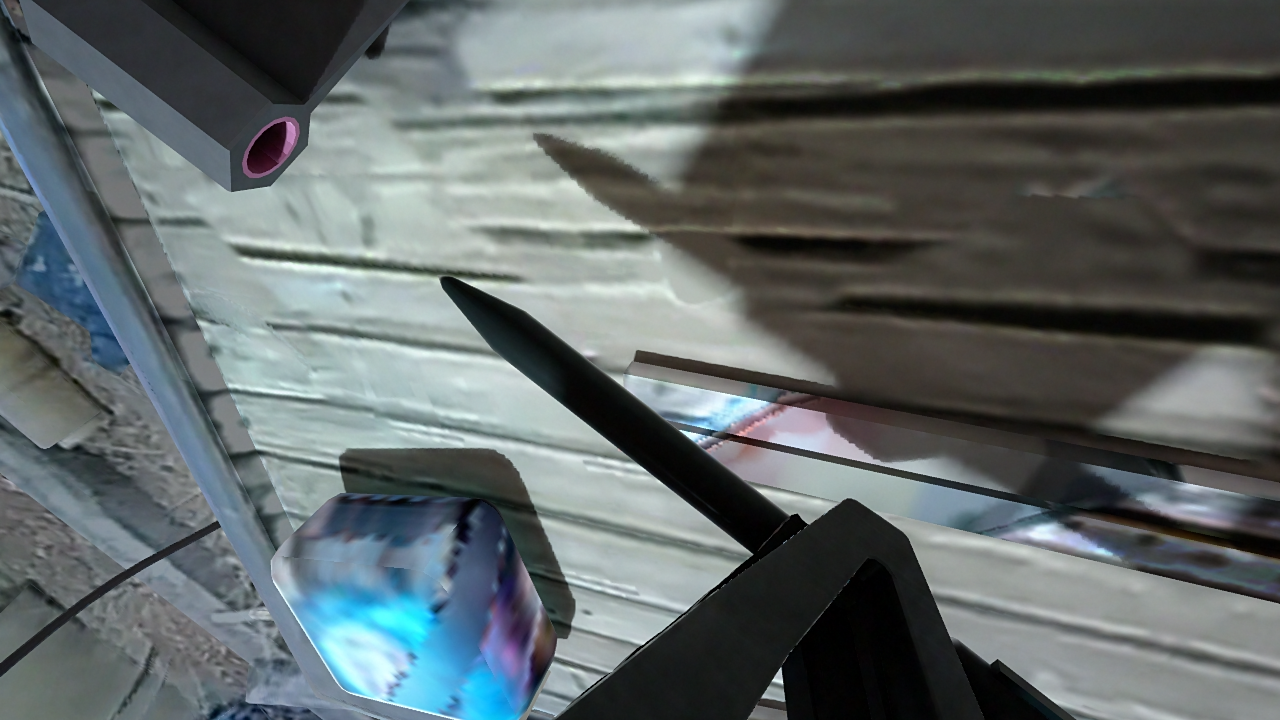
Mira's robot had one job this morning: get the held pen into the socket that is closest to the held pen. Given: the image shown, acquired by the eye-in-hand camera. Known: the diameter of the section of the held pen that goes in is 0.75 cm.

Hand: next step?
Tilt the held pen's back end 9° away from the camera, pivoting on its leading end. Then push it straight in.
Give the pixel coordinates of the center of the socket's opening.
(271, 147)
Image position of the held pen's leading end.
(437, 275)
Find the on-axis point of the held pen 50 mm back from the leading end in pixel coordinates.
(703, 482)
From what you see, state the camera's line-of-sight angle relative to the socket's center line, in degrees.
63°
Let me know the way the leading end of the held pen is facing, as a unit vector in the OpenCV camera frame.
[-0.79, -0.61, 0.08]
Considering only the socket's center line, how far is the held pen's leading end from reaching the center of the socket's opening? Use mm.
29.6 mm
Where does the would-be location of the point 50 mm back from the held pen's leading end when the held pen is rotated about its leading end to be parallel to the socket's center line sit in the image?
(697, 474)
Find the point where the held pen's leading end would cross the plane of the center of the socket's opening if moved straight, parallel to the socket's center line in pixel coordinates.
(273, 148)
